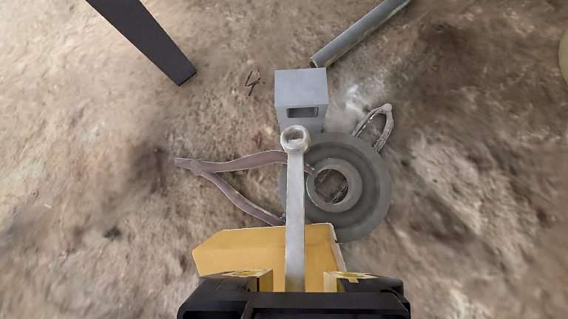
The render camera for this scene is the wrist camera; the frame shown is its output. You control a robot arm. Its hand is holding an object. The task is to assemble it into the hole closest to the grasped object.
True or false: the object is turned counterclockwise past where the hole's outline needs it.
True

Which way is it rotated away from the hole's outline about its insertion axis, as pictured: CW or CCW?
CCW

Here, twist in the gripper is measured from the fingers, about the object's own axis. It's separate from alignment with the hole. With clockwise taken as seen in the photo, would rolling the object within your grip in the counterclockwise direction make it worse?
Yes

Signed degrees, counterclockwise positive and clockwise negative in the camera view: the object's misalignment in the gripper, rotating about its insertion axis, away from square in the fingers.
10°

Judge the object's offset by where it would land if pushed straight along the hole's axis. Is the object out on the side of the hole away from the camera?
No

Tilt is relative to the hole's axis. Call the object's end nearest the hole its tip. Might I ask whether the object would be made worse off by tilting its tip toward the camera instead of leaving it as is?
No

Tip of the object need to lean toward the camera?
Yes

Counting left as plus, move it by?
-7.5 mm

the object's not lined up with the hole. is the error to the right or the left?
to the left

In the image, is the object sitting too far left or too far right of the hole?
Left
